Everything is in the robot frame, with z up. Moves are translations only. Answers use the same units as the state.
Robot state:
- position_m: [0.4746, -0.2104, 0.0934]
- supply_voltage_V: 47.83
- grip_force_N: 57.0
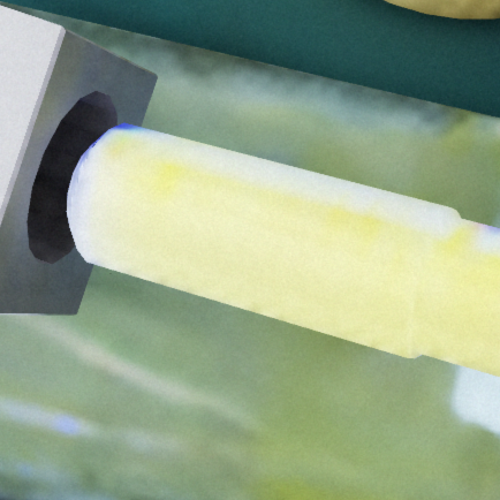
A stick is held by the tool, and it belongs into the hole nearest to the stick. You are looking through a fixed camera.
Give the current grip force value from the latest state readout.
57.0 N
